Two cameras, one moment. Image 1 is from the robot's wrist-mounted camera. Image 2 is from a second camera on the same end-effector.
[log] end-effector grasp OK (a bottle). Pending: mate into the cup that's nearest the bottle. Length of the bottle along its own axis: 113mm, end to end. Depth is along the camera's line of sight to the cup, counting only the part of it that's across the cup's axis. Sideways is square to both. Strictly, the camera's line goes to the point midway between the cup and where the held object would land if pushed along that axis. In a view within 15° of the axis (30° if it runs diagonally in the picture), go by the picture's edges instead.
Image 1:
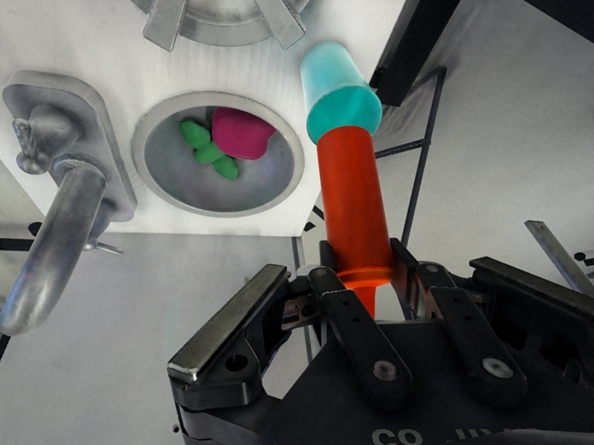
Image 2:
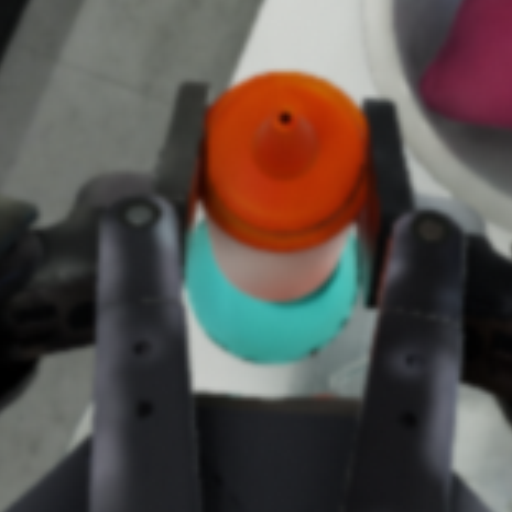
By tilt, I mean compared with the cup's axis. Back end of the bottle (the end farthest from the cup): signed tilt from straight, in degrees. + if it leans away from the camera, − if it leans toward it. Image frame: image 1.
12°
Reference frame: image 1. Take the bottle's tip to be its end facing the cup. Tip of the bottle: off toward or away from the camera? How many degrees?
Toward, 12°
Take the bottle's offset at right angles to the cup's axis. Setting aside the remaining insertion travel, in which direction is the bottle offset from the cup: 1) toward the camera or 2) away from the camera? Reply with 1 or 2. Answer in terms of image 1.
2
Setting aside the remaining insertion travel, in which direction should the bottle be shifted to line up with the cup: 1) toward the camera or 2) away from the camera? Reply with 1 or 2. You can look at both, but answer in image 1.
1
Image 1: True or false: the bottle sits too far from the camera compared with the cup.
True
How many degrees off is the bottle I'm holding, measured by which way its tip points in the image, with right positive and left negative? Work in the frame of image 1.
8°
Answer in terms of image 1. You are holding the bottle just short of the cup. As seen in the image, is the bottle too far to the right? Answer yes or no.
No
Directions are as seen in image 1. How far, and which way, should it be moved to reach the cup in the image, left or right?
4.4 mm right
